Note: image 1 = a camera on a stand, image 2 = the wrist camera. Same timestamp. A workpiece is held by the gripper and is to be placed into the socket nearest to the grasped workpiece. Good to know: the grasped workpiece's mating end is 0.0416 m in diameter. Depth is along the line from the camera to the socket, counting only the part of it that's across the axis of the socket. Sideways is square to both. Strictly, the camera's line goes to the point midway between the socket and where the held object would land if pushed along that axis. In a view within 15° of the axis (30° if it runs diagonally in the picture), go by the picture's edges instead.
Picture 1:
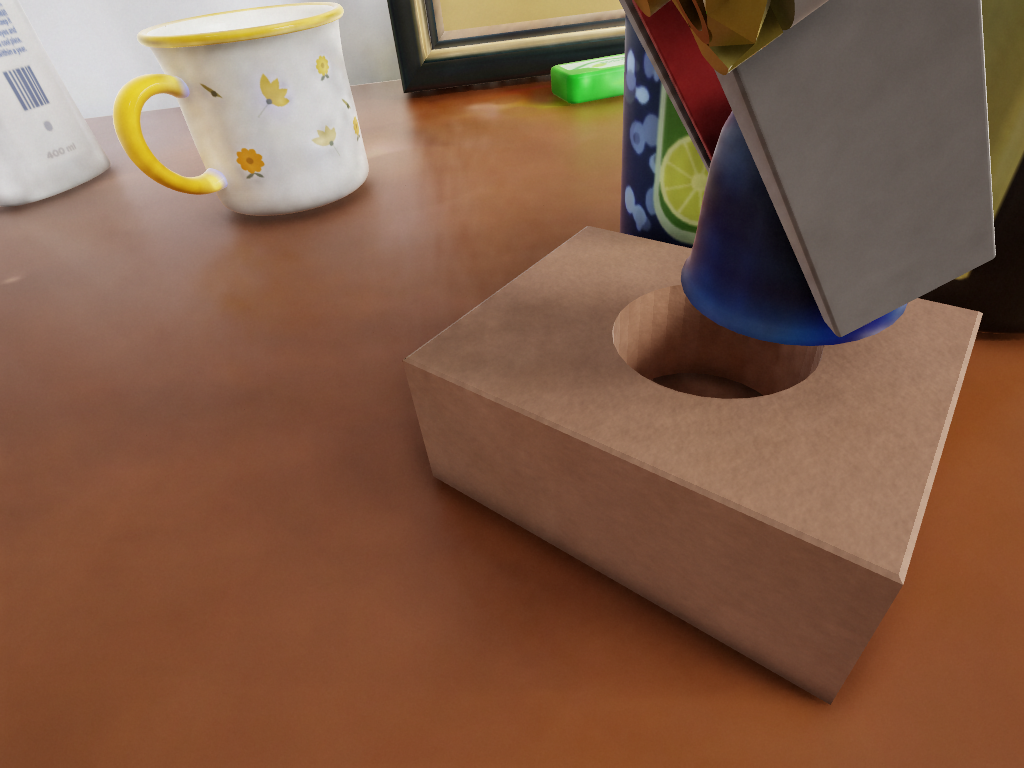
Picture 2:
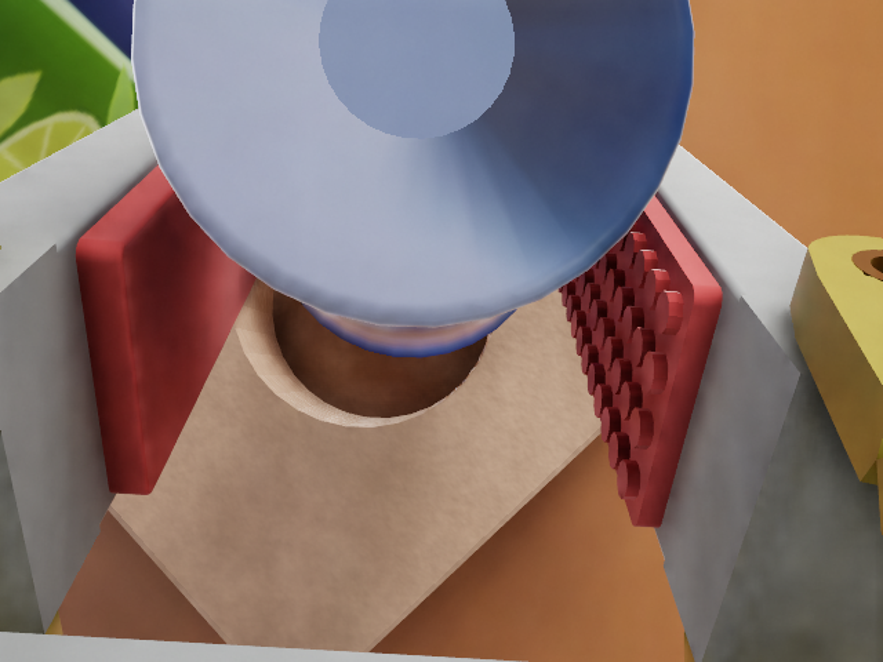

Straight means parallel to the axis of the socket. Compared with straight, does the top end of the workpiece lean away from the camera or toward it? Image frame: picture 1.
toward
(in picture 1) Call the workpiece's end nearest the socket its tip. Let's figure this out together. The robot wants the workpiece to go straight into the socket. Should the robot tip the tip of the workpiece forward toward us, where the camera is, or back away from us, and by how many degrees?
Forward toward us, 4.5 degrees.
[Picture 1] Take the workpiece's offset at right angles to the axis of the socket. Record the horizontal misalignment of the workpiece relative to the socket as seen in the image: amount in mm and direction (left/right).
12.8 mm right
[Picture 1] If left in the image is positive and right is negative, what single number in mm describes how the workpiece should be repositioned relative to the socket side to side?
+12.8 mm
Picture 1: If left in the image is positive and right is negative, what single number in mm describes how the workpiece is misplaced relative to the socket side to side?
-12.8 mm
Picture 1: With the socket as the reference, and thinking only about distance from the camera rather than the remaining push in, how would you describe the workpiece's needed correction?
Further from the camera
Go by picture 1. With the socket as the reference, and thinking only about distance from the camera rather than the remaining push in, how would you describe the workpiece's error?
Closer to the camera than the target
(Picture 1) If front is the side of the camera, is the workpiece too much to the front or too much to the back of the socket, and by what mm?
Too much to the front, 3.0 mm.
